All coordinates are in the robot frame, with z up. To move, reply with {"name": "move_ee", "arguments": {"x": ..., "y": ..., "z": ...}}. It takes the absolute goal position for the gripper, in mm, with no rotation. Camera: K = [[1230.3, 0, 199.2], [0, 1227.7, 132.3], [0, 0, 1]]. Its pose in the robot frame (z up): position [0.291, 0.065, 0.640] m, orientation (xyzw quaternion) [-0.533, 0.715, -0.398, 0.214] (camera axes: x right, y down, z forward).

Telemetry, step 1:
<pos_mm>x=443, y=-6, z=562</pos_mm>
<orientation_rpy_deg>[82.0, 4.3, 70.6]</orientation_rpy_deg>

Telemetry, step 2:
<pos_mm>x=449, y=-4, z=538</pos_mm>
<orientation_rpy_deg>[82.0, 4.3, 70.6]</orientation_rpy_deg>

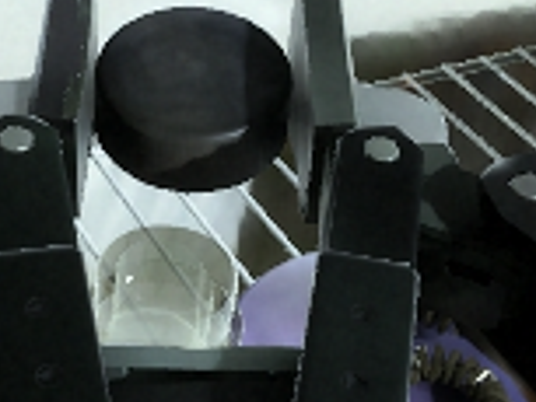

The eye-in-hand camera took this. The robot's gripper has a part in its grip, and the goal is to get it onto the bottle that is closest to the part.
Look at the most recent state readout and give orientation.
[82.0, 4.3, 70.6]
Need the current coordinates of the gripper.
x=449, y=-4, z=538
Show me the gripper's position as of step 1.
x=443, y=-6, z=562
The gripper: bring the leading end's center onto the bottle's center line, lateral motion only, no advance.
{"name": "move_ee", "arguments": {"x": 451, "y": -5, "z": 538}}
